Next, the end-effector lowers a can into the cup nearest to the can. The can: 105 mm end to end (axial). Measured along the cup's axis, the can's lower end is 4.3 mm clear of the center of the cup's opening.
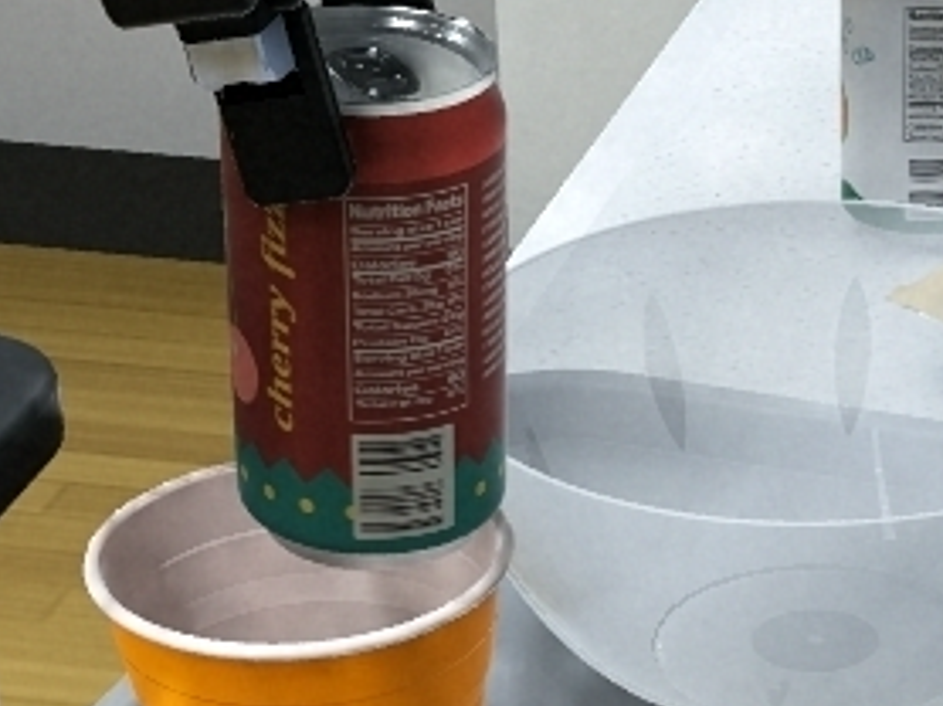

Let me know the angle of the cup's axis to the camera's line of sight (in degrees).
63°

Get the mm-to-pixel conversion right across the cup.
4.7

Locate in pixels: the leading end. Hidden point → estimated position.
(373, 519)

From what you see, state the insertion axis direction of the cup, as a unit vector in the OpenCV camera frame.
[-0.01, 0.83, 0.56]

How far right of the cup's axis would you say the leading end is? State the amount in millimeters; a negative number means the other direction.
+16.1

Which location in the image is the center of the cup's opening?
(299, 545)

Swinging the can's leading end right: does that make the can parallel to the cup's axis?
Yes

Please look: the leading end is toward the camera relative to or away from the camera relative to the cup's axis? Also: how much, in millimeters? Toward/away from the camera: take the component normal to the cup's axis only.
Away, 1.2 mm

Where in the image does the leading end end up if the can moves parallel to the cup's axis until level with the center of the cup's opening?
(375, 537)
